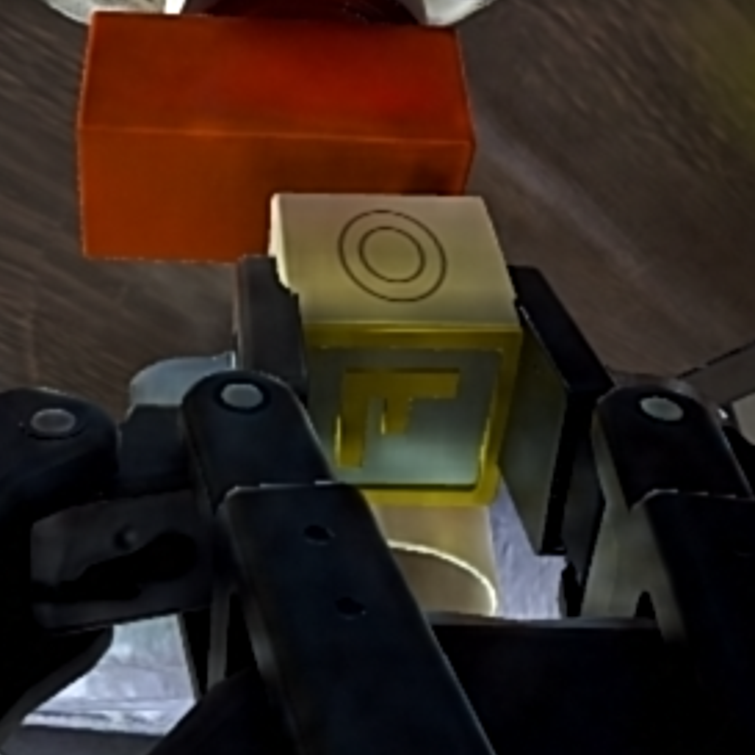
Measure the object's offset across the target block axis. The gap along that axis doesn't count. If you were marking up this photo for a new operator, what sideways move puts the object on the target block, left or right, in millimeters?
Left, 14.0 mm

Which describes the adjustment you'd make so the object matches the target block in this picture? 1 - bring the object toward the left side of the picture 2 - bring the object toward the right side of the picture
1

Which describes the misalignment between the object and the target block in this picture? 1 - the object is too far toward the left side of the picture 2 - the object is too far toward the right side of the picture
2

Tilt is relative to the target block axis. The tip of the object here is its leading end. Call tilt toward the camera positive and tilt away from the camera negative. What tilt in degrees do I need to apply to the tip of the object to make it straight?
+12°

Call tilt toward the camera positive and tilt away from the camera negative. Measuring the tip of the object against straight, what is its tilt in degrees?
-12°

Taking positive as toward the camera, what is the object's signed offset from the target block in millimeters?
+1.5 mm

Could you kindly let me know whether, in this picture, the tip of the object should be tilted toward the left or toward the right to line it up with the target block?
The tip should be tilted toward the right.

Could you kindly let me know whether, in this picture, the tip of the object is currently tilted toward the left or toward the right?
The tip is tilted toward the left.
